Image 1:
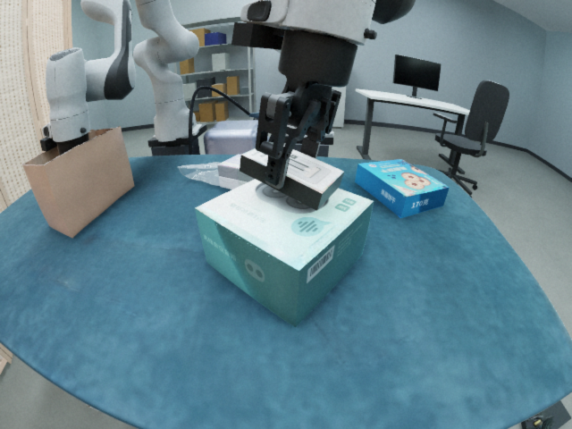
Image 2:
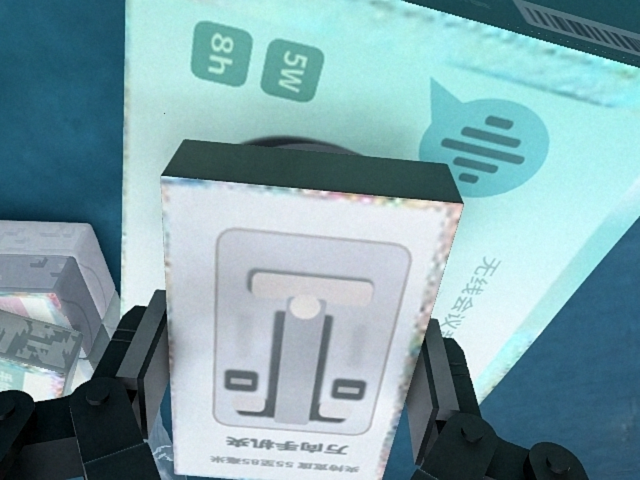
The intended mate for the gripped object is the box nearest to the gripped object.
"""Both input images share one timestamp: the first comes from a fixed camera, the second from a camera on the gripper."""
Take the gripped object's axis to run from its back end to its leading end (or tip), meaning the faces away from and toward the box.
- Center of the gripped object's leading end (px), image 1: [290, 178]
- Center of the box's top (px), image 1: [286, 203]
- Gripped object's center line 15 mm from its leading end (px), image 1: [292, 168]
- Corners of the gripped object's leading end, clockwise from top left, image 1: [237, 171], [270, 155], [340, 187], [316, 211]
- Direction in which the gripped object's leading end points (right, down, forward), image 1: [-0.18, 0.78, 0.61]
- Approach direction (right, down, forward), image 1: [0.00, 0.84, 0.54]
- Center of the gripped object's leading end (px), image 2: [298, 311]
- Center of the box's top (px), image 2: [361, 249]
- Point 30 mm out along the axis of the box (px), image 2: [363, 318]
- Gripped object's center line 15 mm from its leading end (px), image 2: [295, 344]
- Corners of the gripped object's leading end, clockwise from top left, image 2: [183, 134], [448, 163], [379, 437], [189, 419]
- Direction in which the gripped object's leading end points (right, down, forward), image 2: [0.03, -0.53, 0.85]
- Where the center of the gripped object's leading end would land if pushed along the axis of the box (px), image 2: [302, 259]
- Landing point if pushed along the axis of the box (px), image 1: [289, 195]

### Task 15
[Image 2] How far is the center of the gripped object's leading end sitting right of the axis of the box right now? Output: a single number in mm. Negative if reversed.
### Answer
-20.3

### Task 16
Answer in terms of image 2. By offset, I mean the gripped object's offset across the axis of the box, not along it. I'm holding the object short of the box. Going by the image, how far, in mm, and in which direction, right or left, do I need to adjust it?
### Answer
20.3 mm, right

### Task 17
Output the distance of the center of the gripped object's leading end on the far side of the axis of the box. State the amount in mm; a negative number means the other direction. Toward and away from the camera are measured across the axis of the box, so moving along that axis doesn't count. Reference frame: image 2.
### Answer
5.3

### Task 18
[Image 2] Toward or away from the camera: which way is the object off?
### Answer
Away from the camera

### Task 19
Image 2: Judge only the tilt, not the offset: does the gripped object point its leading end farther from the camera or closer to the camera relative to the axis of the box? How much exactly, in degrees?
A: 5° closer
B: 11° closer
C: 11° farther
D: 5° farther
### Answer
C

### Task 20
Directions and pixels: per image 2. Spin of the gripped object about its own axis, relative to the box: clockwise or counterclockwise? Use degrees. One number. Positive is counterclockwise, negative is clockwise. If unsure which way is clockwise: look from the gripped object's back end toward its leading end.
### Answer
8

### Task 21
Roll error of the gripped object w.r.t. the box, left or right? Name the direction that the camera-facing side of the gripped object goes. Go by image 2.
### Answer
Left

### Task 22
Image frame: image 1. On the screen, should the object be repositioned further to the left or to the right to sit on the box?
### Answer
It should be repositioned further to the left.

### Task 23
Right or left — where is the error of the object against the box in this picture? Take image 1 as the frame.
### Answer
Right

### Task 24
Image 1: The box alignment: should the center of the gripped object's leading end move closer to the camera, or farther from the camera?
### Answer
Closer
